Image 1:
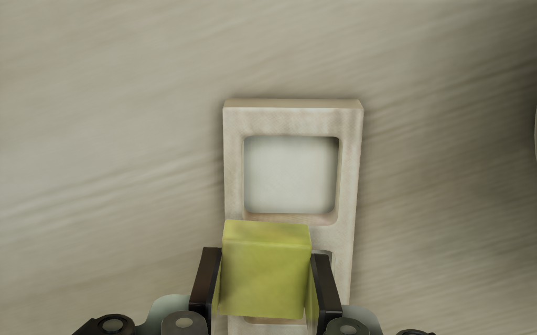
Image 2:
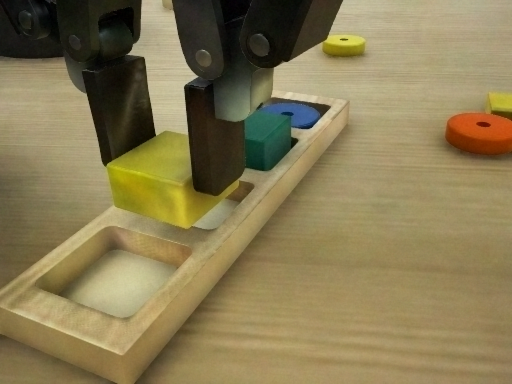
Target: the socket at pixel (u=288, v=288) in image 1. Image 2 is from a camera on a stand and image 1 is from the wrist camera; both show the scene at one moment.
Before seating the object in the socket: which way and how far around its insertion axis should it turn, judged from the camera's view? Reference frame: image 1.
counterclockwise 4°
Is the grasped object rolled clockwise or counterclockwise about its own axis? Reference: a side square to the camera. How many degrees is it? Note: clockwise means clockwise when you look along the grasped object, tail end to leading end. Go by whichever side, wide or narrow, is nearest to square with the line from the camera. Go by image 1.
clockwise, 4 deg
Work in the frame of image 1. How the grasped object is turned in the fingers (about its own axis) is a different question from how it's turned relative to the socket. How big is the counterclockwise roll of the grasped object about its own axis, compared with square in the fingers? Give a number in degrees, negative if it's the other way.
0
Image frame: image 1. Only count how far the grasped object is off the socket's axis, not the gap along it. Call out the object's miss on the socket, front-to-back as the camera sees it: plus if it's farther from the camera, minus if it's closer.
-26.1 mm
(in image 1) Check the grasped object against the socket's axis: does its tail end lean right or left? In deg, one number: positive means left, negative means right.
-1
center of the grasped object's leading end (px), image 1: (263, 257)
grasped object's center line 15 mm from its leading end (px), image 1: (263, 279)
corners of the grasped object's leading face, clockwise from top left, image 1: (225, 218), (308, 223), (300, 293), (221, 288)
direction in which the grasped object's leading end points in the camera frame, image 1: [-0.01, -0.38, 0.93]
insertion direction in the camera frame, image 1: [0.01, -0.37, 0.93]
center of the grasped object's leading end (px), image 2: (178, 196)
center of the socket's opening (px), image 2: (194, 195)
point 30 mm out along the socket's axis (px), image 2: (188, 128)
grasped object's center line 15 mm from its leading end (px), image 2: (173, 158)
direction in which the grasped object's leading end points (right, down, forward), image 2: [0.04, 0.87, 0.49]
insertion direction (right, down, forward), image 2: [0.02, 0.86, 0.50]
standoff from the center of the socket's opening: 16.1 mm
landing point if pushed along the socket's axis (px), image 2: (182, 234)
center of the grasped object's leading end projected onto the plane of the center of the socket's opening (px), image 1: (264, 236)
